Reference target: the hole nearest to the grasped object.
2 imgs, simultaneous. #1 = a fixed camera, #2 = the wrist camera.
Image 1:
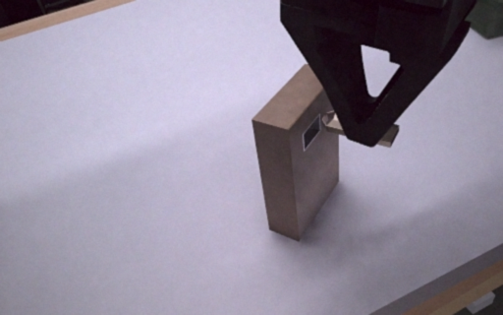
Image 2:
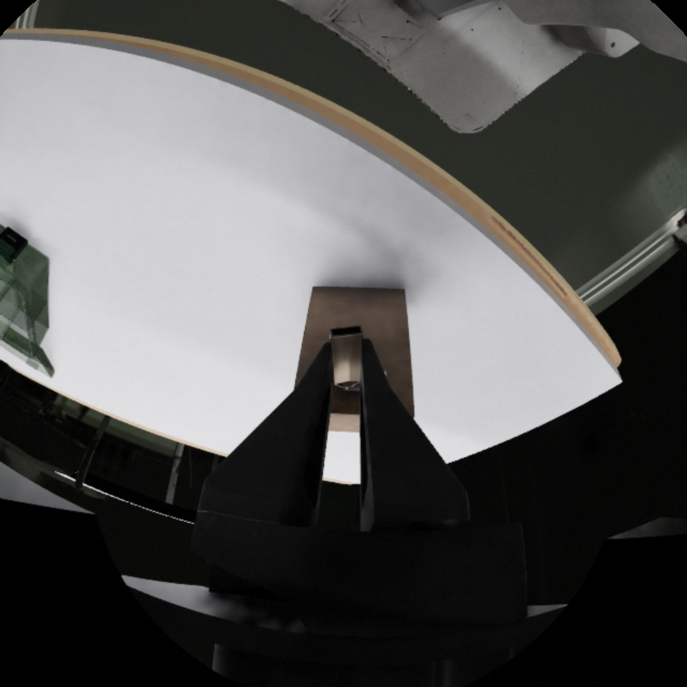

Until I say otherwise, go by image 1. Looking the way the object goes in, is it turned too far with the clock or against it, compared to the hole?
Against it

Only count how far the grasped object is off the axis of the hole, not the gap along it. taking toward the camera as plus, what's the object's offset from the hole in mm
-4 mm

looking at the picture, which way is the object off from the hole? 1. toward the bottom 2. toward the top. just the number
2

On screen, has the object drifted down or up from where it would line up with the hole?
Up

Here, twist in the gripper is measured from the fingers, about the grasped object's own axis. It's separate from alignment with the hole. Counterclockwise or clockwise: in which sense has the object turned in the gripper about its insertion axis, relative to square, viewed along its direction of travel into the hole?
Counterclockwise

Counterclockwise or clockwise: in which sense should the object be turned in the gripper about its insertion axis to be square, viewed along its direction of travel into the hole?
Clockwise

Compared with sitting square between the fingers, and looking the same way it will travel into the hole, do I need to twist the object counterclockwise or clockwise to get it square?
clockwise
